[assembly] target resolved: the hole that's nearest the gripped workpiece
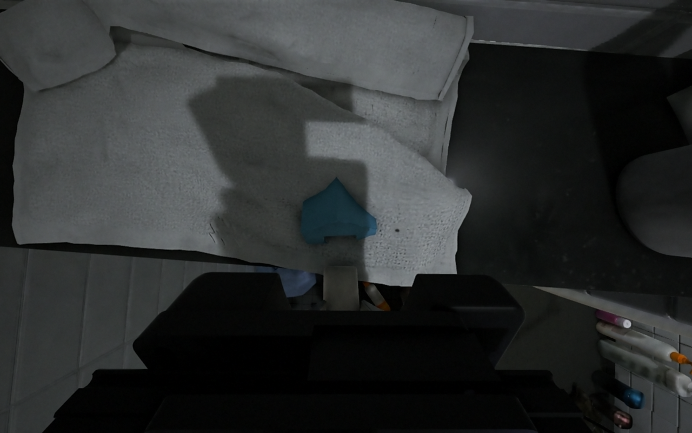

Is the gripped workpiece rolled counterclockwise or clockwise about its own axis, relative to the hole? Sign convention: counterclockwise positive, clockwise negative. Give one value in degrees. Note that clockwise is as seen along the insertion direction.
-8.6
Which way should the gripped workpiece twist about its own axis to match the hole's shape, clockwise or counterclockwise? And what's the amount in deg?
Counterclockwise, 8.6 deg
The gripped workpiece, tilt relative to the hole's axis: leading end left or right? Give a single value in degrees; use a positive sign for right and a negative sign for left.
-1.2
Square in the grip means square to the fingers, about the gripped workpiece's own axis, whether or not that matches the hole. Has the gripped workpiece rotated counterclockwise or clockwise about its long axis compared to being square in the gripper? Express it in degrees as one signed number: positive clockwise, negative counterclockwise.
+6.0
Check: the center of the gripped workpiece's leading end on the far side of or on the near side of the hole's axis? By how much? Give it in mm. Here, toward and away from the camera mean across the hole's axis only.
Far side, 6 mm
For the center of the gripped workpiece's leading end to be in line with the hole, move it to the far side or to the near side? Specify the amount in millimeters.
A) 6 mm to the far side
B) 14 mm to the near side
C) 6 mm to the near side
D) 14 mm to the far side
C
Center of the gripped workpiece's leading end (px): (339,267)
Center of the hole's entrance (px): (339,239)
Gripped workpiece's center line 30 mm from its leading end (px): (341,308)
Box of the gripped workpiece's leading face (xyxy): [324, 264, 356, 270]
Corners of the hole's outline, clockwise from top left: (321,236), (357,234), (356,242), (324,243)
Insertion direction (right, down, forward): [-0.03, -0.88, 0.47]
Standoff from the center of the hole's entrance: 22 mm
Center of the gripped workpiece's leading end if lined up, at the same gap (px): (340,265)
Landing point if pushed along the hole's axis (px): (339,242)
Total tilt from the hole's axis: 2.5 deg
